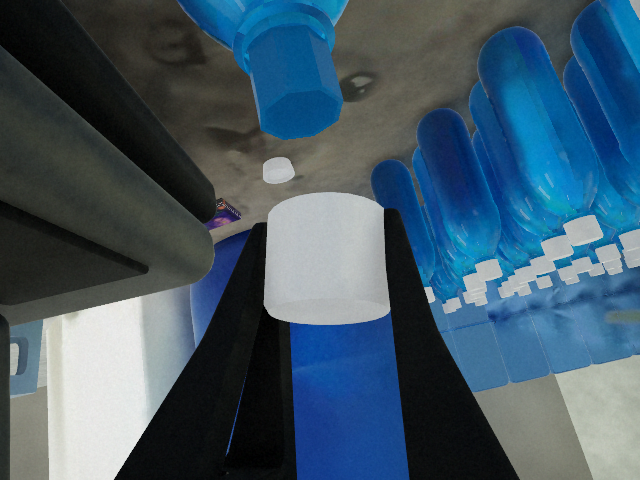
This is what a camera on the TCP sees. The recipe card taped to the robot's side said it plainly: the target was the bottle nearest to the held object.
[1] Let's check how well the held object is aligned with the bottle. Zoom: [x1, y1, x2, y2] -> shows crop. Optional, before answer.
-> [120, 50, 460, 390]
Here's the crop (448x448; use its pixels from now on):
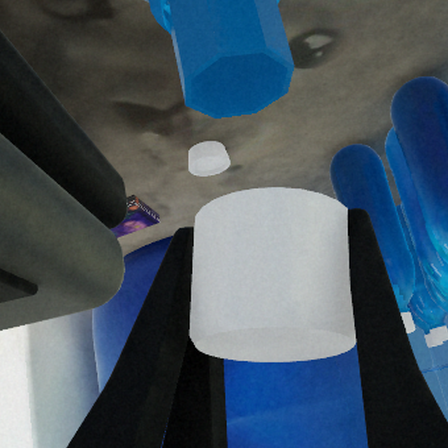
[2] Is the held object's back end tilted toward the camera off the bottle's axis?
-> Yes
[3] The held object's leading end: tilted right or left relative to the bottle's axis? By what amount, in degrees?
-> Right, 11 degrees
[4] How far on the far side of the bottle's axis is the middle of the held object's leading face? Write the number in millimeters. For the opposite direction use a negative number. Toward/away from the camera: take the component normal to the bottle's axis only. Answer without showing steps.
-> -2.4
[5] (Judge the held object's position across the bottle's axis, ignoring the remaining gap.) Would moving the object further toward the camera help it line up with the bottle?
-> No
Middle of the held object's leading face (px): (273, 225)
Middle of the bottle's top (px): (238, 86)
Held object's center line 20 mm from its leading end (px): (274, 325)
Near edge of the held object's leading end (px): (266, 187)
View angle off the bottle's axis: 56 degrees
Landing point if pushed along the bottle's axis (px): (238, 79)
